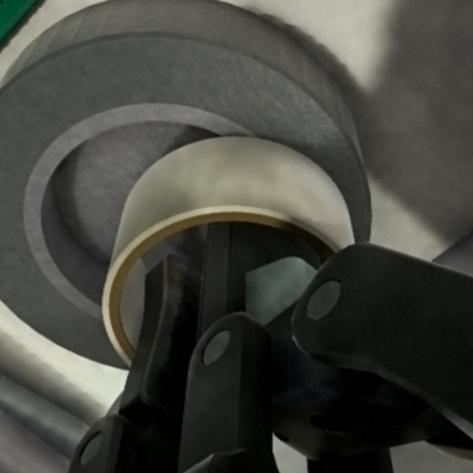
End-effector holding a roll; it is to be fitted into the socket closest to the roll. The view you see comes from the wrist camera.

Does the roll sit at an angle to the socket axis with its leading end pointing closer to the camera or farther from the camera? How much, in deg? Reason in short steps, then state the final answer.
Leading end at [235, 239]
10 mm back along its center line: [235, 270]
If it were straight, that would be at [234, 271]
The difference has a component of 0.5 px closer to the camera
At about 4.29 px/mm, that's 0.5 / 4.29 = 0.1 mm
Its rear end leans asin(0.1 / 10) = 1° that way, so its leading end points farther from the camera
So: farther, 1 degree
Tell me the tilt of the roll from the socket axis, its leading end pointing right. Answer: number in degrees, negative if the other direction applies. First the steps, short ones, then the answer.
Leading end at [235, 239]
10 mm back along its center line: [235, 270]
If it were straight, that would be at [234, 271]
The difference has a component of 0.1 px right
At about 5.42 px/mm, that's 0.1 / 5.42 = 0.0 mm
Its rear end leans asin(0.0 / 10) = 0° that way
So: 0
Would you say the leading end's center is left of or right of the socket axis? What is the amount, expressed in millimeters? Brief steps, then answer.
Leading end at [235, 239], socket at [165, 232]
Gap along the axis ≈ 2.1 mm
Pushed straight in, it lands at [236, 233]
Its miss has a component of 70.7 px right
Scale that way ≈ 5.09 px/mm
Offset = 70.7 / 5.09 = 13.9 mm
So: right, 13.9 mm
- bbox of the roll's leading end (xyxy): [121, 136, 350, 326]
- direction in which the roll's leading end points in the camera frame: [0.01, -0.58, 0.81]
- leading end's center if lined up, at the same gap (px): [164, 238]
